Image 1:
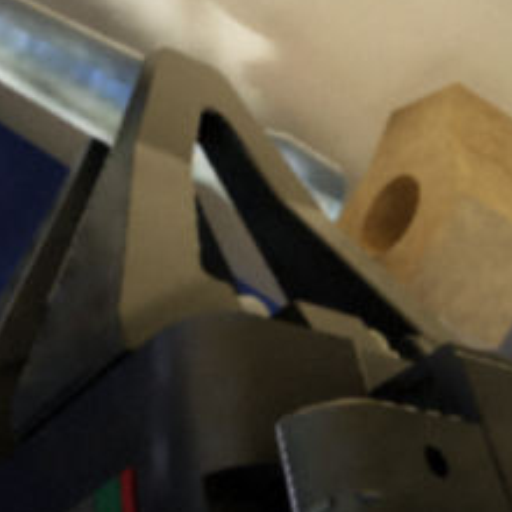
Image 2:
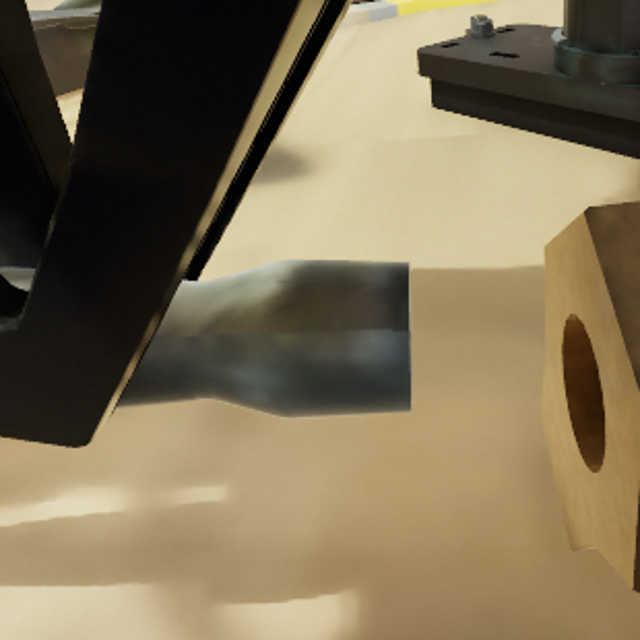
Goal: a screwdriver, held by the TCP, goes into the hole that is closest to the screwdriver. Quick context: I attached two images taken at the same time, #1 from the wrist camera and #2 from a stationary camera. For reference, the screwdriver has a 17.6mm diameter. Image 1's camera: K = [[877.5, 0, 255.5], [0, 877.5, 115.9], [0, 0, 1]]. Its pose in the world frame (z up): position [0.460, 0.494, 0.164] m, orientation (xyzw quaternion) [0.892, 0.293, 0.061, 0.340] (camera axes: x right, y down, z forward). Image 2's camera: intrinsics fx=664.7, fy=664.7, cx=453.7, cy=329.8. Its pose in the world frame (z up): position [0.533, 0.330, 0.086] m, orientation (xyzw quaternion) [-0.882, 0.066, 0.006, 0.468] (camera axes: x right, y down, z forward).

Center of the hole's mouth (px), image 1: [389, 214]
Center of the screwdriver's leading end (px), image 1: [317, 205]
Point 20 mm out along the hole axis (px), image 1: [314, 171]
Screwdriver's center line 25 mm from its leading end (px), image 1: [214, 149]
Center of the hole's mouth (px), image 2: [581, 392]
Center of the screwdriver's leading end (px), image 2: [411, 336]
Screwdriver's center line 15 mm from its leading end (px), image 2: [276, 339]
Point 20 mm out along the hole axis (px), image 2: [417, 413]
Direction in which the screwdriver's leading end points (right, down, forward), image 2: [1.00, -0.02, 0.05]
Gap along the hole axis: 19.6 mm
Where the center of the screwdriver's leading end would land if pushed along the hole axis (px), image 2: [582, 316]
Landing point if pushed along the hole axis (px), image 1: [394, 248]

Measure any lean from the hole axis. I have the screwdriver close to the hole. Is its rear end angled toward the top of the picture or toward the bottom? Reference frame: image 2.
Top

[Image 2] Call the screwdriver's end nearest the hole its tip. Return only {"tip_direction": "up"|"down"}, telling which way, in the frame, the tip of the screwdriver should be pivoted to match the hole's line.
{"tip_direction": "up"}

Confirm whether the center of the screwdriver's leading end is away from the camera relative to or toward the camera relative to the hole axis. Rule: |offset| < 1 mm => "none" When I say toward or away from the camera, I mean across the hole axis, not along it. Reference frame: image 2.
Toward

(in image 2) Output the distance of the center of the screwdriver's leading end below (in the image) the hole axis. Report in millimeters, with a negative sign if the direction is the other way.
-8.9

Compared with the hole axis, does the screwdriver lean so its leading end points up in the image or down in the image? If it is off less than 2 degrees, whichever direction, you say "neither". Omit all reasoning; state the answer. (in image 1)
neither

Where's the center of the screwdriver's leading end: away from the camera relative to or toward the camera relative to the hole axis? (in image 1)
Toward

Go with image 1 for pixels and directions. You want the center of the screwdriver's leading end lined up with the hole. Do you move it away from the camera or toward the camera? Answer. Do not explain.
Away
